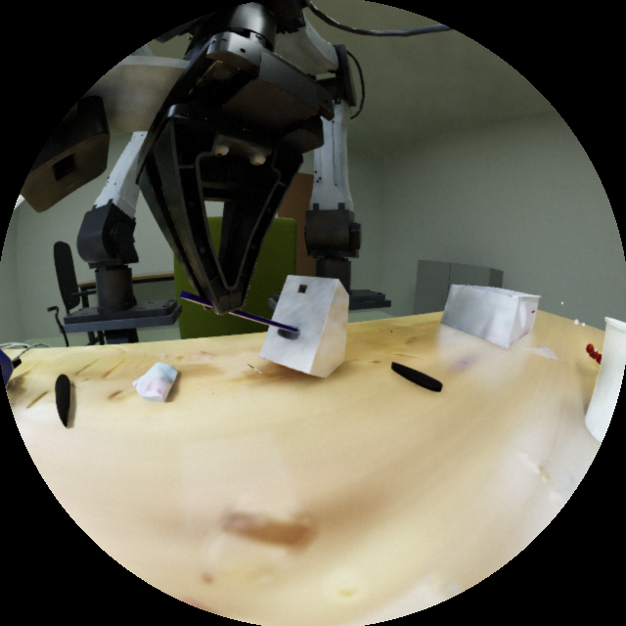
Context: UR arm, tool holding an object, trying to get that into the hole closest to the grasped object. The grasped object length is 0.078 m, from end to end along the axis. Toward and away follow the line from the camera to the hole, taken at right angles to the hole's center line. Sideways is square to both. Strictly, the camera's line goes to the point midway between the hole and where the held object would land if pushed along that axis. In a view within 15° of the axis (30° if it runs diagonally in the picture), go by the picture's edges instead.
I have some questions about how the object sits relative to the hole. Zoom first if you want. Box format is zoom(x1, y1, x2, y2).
zoom(240, 280, 340, 380)
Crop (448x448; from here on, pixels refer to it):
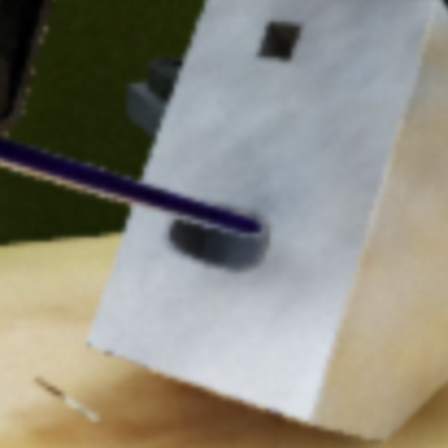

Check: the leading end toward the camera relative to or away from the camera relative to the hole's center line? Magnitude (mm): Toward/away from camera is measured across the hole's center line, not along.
Toward, 4.0 mm

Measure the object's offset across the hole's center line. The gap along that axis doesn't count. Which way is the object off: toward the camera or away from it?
Toward the camera, 4.0 mm.

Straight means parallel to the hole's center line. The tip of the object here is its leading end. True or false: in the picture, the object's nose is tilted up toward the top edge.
True

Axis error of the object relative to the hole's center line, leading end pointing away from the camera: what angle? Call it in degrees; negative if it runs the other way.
-7

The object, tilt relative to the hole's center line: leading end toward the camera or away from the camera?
Toward
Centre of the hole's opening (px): x=214, y=234
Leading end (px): x=243, y=226
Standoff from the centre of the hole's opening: 0.2 mm
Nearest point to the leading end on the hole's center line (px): x=214, y=233
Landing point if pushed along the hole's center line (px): x=244, y=226
